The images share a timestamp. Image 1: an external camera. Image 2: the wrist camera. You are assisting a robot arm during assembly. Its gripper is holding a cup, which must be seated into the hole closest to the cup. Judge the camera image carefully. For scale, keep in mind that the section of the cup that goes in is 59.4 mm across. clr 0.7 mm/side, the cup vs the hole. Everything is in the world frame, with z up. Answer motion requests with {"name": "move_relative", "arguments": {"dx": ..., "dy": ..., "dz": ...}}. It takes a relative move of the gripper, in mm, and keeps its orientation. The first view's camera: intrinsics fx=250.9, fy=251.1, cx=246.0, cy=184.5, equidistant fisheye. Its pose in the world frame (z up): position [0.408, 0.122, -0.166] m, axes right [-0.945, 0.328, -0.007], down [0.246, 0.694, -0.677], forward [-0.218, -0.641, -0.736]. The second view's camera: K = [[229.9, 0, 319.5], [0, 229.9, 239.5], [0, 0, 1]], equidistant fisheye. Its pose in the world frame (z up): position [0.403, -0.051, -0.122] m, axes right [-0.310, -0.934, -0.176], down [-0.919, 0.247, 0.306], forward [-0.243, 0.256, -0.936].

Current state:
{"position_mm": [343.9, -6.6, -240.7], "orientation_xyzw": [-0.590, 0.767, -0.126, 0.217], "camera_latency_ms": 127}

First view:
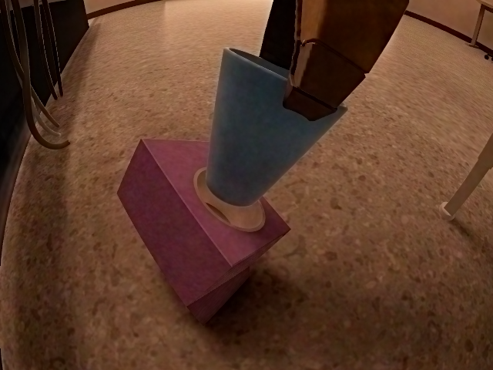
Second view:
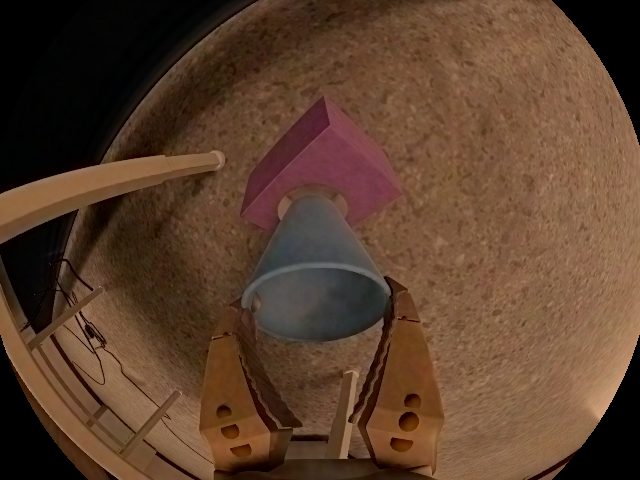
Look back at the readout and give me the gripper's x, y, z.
[343.9, -6.6, -240.7]
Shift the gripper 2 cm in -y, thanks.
{"name": "move_relative", "arguments": {"dx": 0.0, "dy": -20.0, "dz": 0.0}}
